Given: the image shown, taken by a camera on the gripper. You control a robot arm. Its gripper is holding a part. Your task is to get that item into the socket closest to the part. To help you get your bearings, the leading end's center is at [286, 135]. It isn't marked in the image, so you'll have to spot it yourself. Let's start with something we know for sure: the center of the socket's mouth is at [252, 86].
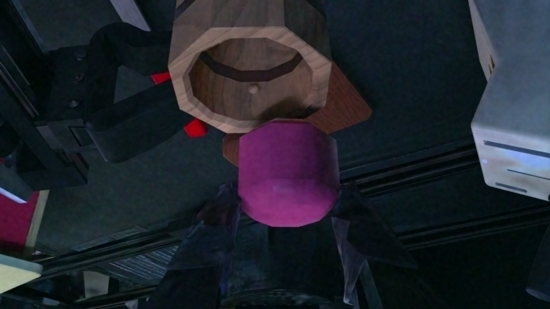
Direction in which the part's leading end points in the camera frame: [-0.01, -0.88, 0.47]
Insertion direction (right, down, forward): [-0.02, -0.84, 0.54]
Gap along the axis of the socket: 5.2 mm
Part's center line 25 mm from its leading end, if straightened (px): [289, 212]
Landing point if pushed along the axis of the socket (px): [285, 120]
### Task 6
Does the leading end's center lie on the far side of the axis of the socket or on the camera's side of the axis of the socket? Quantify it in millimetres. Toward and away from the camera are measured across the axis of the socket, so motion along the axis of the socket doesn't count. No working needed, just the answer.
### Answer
Far side, 15.7 mm
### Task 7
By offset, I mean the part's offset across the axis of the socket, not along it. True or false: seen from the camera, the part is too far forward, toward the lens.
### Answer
False
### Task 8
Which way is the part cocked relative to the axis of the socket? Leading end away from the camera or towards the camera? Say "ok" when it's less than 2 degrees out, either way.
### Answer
Towards
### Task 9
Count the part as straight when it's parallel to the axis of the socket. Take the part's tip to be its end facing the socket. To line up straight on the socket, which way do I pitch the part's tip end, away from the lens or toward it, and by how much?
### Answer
Away from the lens, 5°
